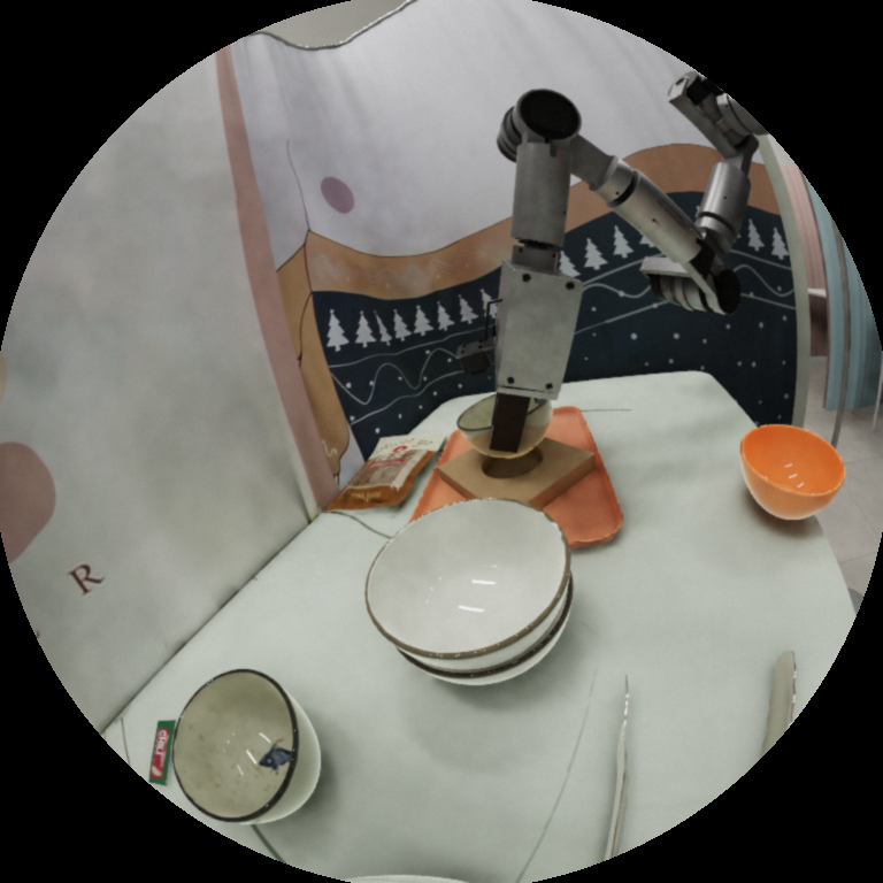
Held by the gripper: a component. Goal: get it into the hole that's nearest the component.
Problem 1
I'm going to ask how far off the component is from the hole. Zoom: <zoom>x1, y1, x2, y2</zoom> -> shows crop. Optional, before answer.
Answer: <zoom>470, 400, 590, 520</zoom>
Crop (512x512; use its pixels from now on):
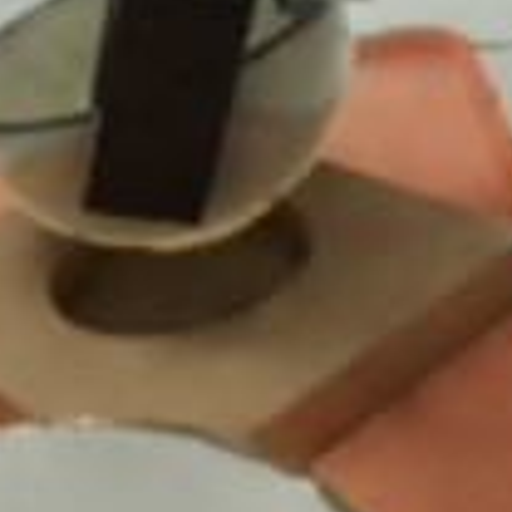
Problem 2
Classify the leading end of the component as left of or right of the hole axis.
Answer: Right
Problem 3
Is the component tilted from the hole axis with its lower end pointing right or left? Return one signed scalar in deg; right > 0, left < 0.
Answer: 5
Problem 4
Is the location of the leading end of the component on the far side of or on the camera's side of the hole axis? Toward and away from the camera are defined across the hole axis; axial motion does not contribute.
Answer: Far side
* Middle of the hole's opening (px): x=179, y=258
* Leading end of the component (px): x=203, y=204
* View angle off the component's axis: 64°
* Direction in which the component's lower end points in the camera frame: [0.40, 0.85, 0.34]
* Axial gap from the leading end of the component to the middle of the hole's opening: 7 mm
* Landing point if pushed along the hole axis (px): x=209, y=227
